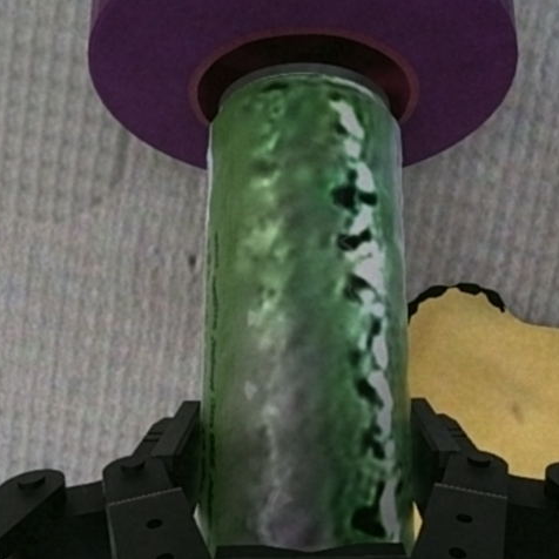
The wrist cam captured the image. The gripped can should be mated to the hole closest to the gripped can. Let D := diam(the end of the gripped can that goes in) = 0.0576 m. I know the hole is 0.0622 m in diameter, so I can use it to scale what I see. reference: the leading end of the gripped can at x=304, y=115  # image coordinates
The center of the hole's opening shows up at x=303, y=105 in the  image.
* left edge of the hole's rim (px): x=198, y=106
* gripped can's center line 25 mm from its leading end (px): x=304, y=192
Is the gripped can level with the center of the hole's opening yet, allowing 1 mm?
yes
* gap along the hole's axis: 0.6 mm
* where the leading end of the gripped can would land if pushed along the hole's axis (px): x=304, y=113
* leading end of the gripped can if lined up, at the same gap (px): x=303, y=107
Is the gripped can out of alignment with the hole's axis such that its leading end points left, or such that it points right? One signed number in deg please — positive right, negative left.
0
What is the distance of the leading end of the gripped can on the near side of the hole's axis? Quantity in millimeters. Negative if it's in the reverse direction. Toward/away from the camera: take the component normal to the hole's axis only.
-4.4
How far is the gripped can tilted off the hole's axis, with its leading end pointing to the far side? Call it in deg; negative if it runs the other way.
0
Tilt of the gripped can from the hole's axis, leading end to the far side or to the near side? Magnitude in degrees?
0 degrees
